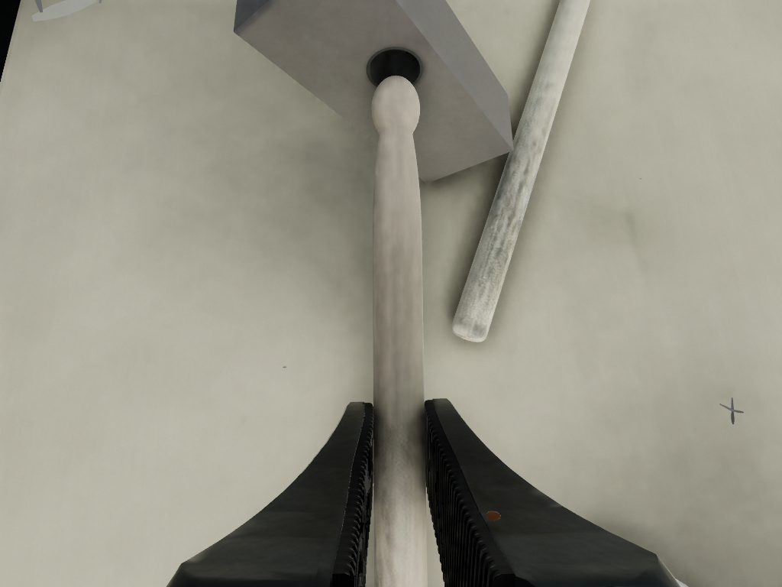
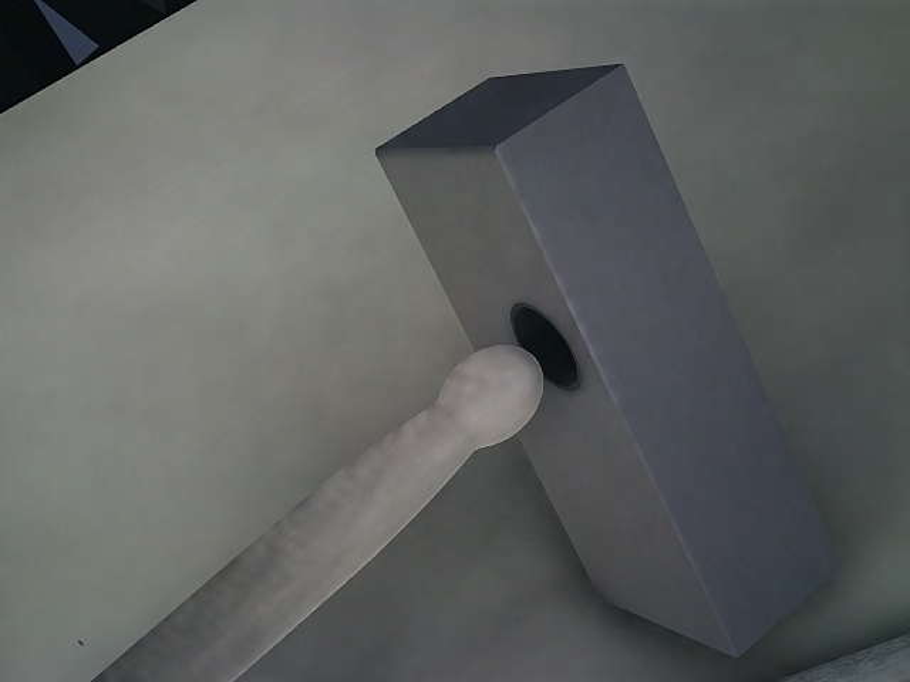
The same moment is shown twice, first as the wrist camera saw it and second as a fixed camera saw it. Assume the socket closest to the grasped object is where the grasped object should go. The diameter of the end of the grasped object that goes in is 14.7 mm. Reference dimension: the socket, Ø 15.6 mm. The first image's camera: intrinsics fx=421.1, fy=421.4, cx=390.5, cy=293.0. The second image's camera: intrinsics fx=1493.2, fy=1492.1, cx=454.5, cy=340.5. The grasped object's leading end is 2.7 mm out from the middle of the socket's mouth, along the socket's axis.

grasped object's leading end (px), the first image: (395, 78)
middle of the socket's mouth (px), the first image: (394, 70)
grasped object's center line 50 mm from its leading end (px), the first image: (397, 240)
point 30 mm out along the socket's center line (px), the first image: (396, 156)
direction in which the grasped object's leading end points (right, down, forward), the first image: [-0.01, -1.00, 0.09]
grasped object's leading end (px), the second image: (534, 358)
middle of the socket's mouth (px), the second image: (545, 347)
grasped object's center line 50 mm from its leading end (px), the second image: (303, 559)
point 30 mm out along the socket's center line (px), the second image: (405, 448)
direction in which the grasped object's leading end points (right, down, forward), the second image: [0.74, -0.64, 0.21]
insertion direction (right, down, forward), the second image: [0.76, -0.53, 0.37]
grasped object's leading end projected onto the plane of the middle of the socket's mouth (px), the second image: (545, 349)
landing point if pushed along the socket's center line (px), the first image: (395, 71)

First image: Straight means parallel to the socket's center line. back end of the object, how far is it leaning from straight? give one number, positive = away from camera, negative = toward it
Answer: +11°

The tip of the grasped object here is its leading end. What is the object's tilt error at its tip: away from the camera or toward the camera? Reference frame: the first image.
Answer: The tip is off by 11° toward the camera.

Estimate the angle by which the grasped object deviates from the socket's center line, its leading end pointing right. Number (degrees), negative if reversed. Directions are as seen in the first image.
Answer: 1
